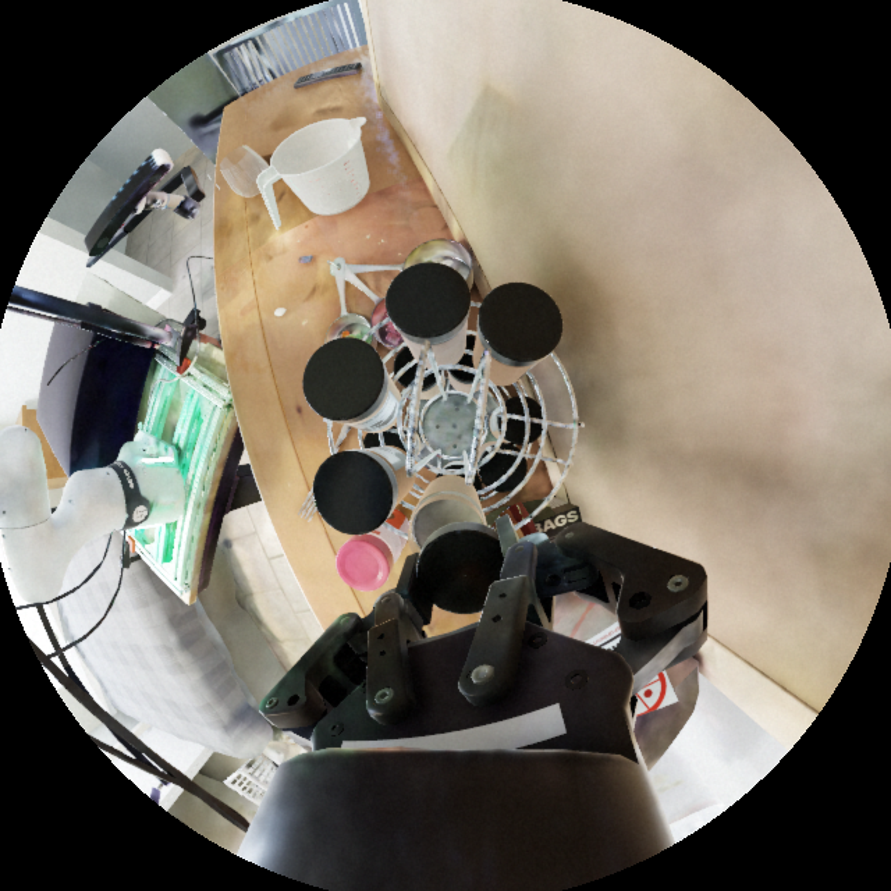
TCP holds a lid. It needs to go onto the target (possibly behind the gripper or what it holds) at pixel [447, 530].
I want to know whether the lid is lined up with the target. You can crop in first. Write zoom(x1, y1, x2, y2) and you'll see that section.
zoom(390, 450, 550, 610)
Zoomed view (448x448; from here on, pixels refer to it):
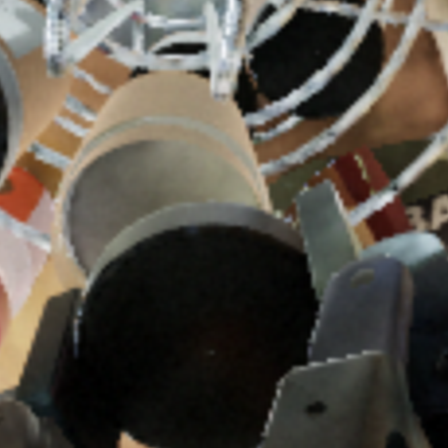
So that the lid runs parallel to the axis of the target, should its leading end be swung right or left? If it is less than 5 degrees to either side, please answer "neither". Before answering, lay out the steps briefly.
Leading end at (210, 319)
10 mm back along its center line: (210, 346)
If it were straight, that would be at (211, 343)
The difference has a component of 1.2 px left
At about 6.11 px/mm, that's 1.2 / 6.11 = 0.2 mm
Its rear end leans asin(0.2 / 10) = 1° that way, so its leading end points right
Final answer: neither
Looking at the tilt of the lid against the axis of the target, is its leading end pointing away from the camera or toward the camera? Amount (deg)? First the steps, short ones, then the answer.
Leading end at (210, 319)
10 mm back along its center line: (210, 346)
If it were straight, that would be at (211, 343)
The difference has a component of 2.6 px away from the camera
At about 5.4 px/mm, that's 2.6 / 5.4 = 0.5 mm
Its rear end leans asin(0.5 / 10) = 3° that way, so its leading end points toward the camera
Final answer: Toward, 3 degrees
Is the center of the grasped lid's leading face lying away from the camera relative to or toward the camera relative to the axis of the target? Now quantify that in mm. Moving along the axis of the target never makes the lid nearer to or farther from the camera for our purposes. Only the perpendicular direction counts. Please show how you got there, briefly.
Leading end at (210, 319), target at (162, 224)
Gap along the axis ≈ 22.4 mm
Pushed straight on, it lands at (208, 275)
Its miss has a component of 49.6 px away from the camera
Scale that way ≈ 4.74 px/mm
Offset = 49.6 / 4.74 = 10.5 mm
Final answer: Away, 10.5 mm
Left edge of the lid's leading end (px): (82, 314)
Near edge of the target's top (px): (163, 131)
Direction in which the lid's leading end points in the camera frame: [0.06, -0.08, 0.99]
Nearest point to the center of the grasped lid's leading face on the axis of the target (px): (157, 263)
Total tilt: 3 degrees
